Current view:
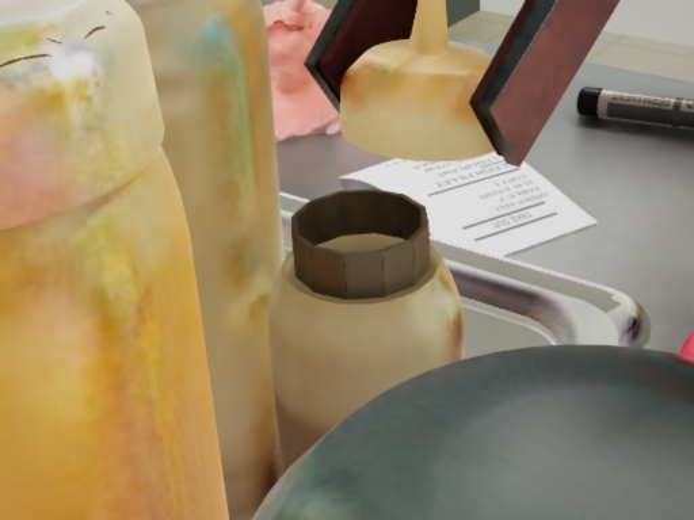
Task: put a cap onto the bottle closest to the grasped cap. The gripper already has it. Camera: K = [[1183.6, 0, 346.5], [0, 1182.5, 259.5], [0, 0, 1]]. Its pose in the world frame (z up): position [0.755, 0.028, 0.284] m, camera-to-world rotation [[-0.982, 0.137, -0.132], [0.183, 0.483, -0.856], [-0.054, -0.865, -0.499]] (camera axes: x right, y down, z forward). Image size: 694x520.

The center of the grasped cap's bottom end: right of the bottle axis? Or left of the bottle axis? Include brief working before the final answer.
Bottom at (423, 132), bottle at (359, 219)
Gap along the axis ≈ 24.1 mm
Pushed straight on, it lands at (425, 217)
Its miss has a component of 66.5 px right
Scale that way ≈ 3.84 px/mm
Offset = 66.5 / 3.84 = 17.3 mm
Answer: Right
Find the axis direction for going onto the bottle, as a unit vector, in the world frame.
[0.00, 0.00, -1.00]
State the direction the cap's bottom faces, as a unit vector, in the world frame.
[0.09, 0.05, -0.99]
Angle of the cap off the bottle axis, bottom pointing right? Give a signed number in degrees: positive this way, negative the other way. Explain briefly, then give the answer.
Bottom at (423, 132)
30 mm back along its center line: (431, 14)
If it were straight, that would be at (421, 16)
The difference has a component of 10.2 px right
At about 4.21 px/mm, that's 10.2 / 4.21 = 2.4 mm
Its rear end leans asin(2.4 / 30) = 5° that way, so its bottom points left
Answer: -5
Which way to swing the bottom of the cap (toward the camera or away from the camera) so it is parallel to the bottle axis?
Away
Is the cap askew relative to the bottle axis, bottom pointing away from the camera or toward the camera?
Toward
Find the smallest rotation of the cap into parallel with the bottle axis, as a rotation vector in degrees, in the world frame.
[-3, 5, 0]
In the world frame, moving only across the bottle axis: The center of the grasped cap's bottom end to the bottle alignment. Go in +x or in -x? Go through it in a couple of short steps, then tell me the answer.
Move right ≈ -17.3 mm, along [-0.98, 0.20, 0.00]
Move away from the camera ≈ 0.2 mm, along [-0.20, -0.98, 0.00]
x: -17.3 × -0.98 + 0.2 × -0.2 = 16.9 mm
Answer: +x
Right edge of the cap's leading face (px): (508, 135)
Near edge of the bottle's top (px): (358, 254)
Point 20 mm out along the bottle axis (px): (355, 150)
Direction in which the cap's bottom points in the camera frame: [-0.03, 0.89, 0.45]
